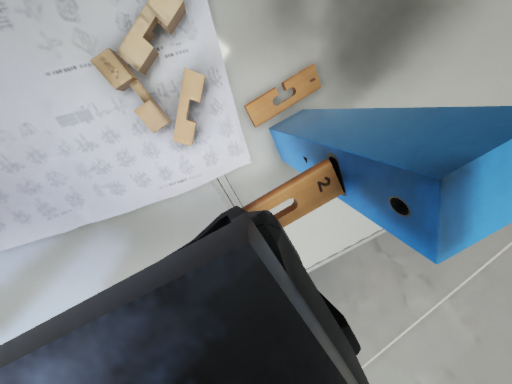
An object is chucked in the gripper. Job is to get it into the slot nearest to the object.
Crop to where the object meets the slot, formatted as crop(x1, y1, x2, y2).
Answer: crop(250, 100, 380, 230)
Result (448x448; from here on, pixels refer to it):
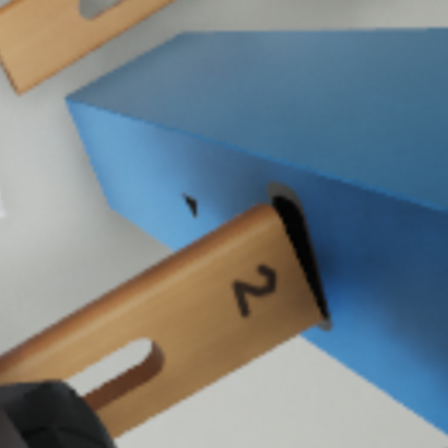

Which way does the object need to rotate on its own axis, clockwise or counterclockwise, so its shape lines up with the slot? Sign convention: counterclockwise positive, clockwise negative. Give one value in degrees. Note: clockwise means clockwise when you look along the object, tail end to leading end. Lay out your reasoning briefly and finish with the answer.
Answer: Across its leading end, its midline runs from (264, 202) to (314, 319)
Matched to the slot, that would run from (269, 205) to (309, 316)
So it's rolled about 8° counterclockwise
=> -8

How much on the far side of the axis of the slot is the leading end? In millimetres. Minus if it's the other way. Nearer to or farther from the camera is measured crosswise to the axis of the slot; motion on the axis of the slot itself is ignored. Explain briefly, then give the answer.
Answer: Leading end at (290, 263), slot at (300, 259)
Gap along the axis ≈ 2.2 mm
Pushed straight in, it lands at (300, 258)
Its miss has a component of 0.6 px to the near side
Scale that way ≈ 2.23 px/mm
Offset = 0.6 / 2.23 = 0.3 mm
=> -0.3

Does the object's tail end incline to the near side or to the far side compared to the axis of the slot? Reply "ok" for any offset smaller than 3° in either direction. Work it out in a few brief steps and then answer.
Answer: If it were straight, the object would be seen about 67° from end-on
It's seen about 72° from end-on
Its tail end leans 72 - 67 = 5° to the far side, so its leading end points to the near side
=> Far side

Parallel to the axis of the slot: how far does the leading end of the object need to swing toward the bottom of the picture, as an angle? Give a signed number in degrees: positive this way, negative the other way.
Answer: +1
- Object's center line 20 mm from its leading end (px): (201, 314)
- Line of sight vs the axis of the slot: 66°
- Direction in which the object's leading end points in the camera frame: [0.86, -0.51, -0.07]
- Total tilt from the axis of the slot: 5°
